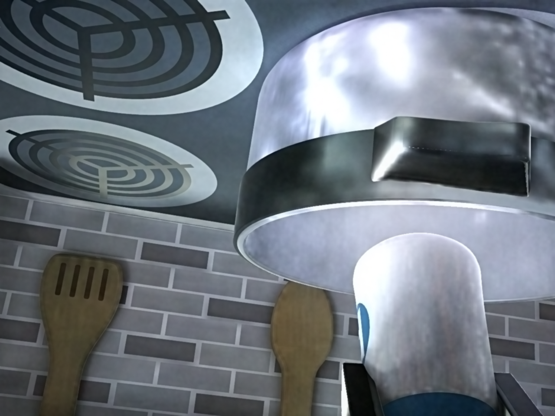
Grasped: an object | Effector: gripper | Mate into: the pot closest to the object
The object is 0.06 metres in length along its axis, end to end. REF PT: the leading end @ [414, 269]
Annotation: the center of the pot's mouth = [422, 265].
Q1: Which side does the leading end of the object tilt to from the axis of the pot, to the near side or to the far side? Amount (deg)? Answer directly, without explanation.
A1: 25.6 degrees to the far side
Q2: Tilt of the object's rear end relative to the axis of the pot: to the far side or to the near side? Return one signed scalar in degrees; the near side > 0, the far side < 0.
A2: 25.6
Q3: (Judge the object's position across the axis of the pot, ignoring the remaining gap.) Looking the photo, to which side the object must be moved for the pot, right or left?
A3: Right
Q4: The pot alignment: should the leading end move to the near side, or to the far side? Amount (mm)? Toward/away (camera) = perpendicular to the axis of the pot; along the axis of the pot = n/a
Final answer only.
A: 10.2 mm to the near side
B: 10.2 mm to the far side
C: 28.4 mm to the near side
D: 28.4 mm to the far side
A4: D
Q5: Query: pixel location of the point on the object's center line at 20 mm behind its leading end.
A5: [422, 329]
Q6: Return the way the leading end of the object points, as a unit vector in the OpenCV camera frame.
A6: [0.05, -0.71, 0.71]
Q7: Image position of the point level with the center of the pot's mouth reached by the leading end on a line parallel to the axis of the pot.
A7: [415, 240]
